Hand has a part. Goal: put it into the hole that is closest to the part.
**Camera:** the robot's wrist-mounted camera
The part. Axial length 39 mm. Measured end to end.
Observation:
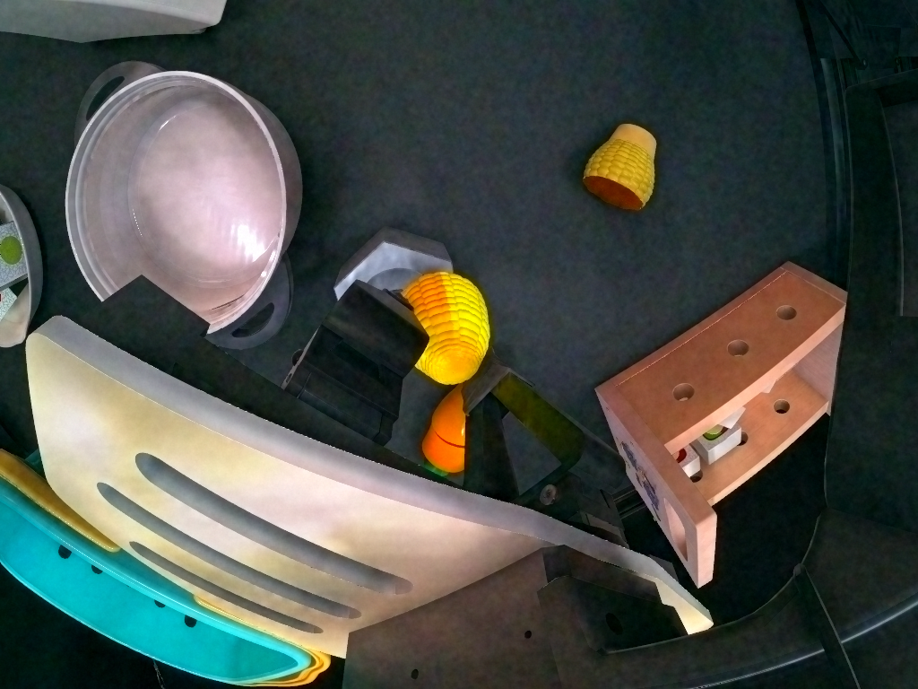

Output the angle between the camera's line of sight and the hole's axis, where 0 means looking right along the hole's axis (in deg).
23 deg
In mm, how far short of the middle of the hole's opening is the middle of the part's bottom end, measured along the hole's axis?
21.4 mm
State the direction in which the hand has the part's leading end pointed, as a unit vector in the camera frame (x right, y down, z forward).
[-0.18, -0.63, 0.75]
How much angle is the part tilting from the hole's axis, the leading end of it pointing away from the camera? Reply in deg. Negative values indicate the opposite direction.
-11
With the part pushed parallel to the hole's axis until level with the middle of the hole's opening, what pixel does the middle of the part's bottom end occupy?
(434, 289)
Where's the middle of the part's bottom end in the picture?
(439, 307)
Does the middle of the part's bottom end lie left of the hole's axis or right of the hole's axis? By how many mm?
right, 17.5 mm
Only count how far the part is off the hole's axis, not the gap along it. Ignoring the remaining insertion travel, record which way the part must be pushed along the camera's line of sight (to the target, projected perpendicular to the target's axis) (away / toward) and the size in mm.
Away, 5.4 mm
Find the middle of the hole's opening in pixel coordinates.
(399, 306)
